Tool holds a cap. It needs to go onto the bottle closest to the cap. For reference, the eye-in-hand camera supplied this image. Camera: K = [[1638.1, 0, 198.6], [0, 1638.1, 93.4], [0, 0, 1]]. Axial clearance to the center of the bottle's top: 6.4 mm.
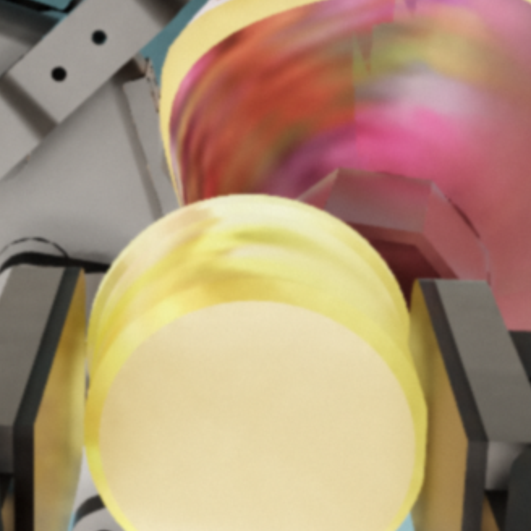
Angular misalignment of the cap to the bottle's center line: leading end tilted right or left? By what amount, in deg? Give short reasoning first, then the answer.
Leading end at (249, 343)
20 mm back along its center line: (250, 430)
If it were straight, that would be at (215, 428)
The difference has a component of 34.3 px right
At about 10.97 px/mm, that's 34.3 / 10.97 = 3.1 mm
Its tail end leans asin(3.1 / 20) = 9° that way, so its leading end points left
Answer: 9° left
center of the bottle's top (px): (356, 339)
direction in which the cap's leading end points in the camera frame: [0.02, -0.25, 0.97]
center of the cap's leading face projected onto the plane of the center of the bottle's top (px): (258, 320)
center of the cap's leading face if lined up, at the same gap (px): (350, 363)
